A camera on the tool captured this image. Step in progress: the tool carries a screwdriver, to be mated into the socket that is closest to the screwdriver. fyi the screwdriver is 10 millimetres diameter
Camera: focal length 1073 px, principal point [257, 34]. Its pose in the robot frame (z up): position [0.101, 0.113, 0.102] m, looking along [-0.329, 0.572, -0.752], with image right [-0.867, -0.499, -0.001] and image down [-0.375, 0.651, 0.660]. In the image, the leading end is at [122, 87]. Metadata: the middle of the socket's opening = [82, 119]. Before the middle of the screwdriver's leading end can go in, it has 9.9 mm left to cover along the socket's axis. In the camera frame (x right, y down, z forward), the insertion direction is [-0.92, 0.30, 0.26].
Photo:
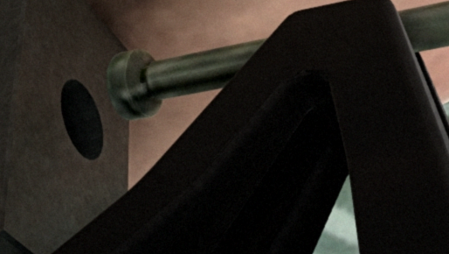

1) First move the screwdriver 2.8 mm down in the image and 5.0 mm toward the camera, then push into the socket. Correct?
No. That move goes the wrong way. Tilt the screwdriver's tail end 6° up in the image and 11° away from the camera, pivoting on its leading end. Shift the screwdriver 2.8 mm down in the image and 5.0 mm away from the camera. Then guide it straight in.

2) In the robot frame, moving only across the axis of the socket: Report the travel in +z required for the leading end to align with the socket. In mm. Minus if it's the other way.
-2.0

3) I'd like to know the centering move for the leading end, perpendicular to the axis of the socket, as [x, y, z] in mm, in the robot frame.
[-4.3, 3.2, -2.0]

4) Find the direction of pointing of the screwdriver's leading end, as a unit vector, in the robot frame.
[0.55, 0.81, -0.20]

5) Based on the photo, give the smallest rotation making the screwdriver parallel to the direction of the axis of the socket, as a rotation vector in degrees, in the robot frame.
[9, -7, -2]
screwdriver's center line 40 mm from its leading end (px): [375, 37]
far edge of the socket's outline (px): [99, 113]
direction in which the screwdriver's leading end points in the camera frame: [-0.88, 0.18, 0.43]
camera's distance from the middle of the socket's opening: 16.8 cm
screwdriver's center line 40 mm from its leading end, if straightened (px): [380, 4]
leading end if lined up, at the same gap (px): [140, 101]
